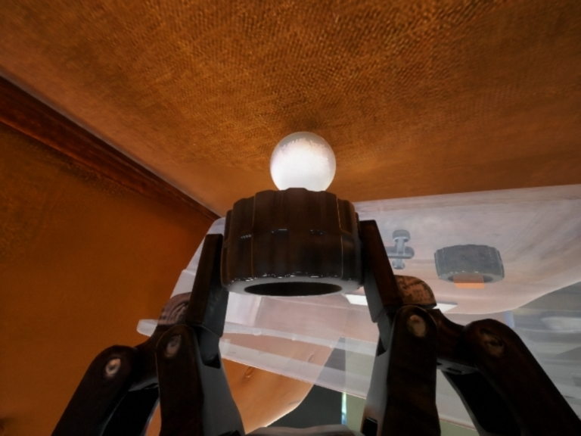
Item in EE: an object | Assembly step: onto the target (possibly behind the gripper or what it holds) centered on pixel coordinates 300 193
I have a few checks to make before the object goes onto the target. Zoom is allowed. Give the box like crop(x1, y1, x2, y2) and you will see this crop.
crop(210, 90, 420, 300)
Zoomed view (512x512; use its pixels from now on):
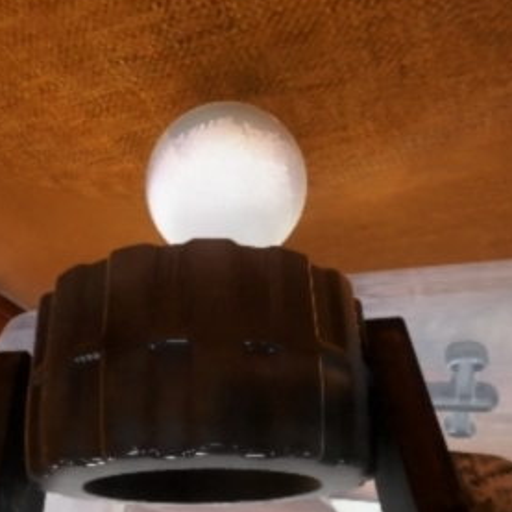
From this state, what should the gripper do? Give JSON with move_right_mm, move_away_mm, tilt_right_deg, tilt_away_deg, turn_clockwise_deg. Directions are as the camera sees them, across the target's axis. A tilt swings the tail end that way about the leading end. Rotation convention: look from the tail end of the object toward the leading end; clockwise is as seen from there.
{"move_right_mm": 2.7, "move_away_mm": 2.6, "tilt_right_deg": -6, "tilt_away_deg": 0, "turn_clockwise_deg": 0}
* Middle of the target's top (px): x=219, y=253
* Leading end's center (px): x=199, y=321
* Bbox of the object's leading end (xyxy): [40, 233, 358, 373]
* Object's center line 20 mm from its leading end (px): x=201, y=422
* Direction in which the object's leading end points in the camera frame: [-0.01, -0.90, 0.44]
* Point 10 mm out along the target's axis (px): x=215, y=294
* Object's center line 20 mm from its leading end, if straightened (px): x=189, y=421
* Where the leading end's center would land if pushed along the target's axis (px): x=207, y=245
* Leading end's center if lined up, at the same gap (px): x=212, y=328
